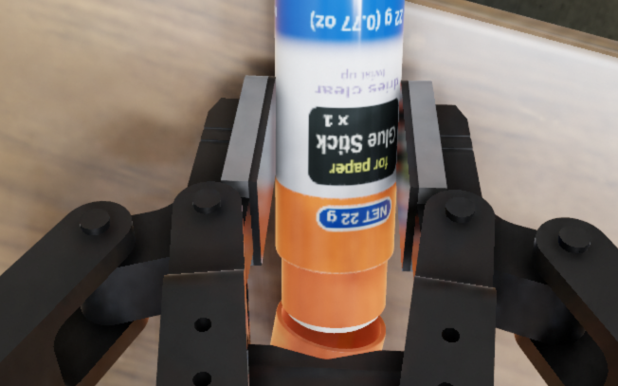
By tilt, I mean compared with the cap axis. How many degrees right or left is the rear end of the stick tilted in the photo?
9° left.
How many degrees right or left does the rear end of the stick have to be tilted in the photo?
9° right.
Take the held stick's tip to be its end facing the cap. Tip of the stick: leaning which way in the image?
Right
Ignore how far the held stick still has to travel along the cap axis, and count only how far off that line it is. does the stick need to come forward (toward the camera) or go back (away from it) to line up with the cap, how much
back, 3.8 mm
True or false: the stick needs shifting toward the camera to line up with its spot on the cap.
False
